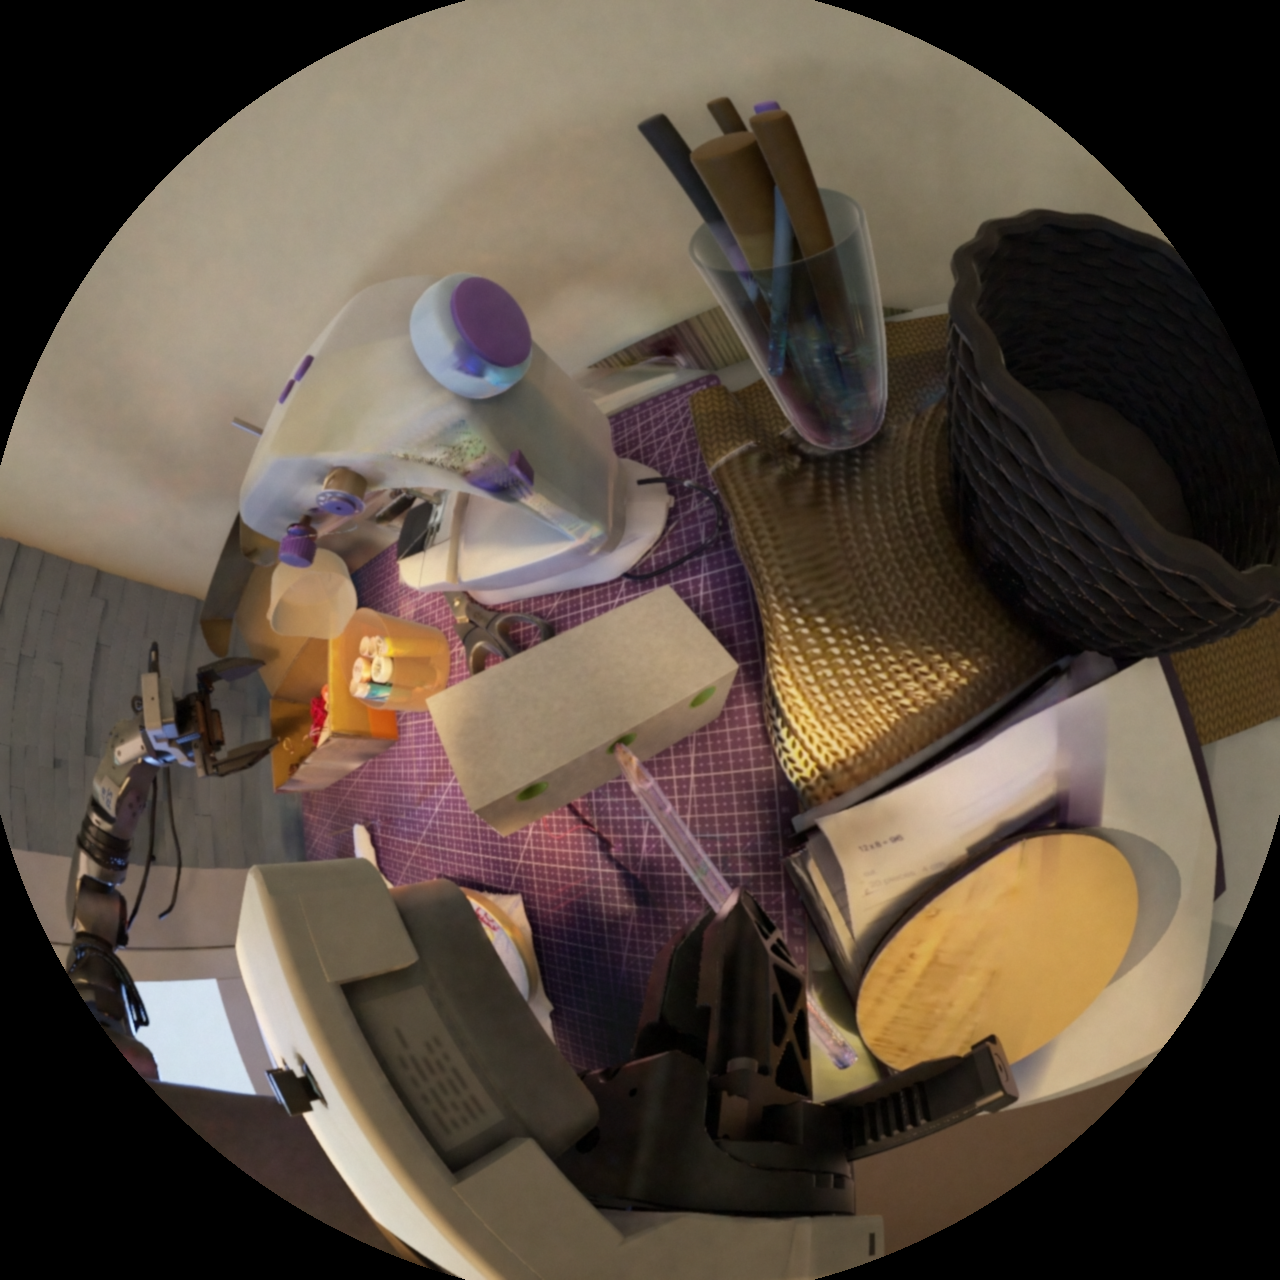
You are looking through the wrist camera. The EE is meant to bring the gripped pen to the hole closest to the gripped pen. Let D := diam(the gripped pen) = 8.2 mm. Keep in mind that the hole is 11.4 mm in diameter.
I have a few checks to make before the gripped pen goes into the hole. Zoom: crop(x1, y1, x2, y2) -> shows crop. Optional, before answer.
crop(550, 680, 690, 820)
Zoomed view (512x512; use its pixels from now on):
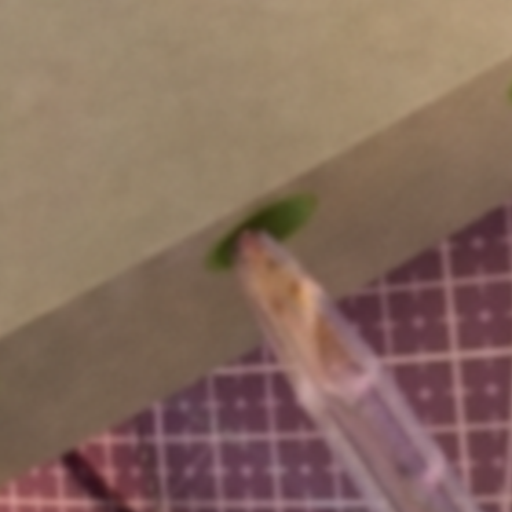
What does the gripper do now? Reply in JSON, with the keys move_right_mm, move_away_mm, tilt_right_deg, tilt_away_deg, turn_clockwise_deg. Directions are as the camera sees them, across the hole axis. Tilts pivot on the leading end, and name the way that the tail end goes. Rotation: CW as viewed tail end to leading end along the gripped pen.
{"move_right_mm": 1.6, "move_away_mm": 9.9, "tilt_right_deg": 0, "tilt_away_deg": 0, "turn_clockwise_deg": 0}
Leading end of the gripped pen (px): [241, 232]
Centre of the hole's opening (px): [261, 233]
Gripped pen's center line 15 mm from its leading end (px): [323, 357]
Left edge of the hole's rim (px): [214, 263]
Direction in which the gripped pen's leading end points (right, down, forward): [-0.53, -0.70, 0.47]
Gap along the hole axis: 2.3 mm
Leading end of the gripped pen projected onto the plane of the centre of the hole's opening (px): [229, 214]
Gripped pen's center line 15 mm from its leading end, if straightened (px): [324, 357]
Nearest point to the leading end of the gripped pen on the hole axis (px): [273, 250]
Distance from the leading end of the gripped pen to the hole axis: 10.0 mm
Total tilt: 0 degrees
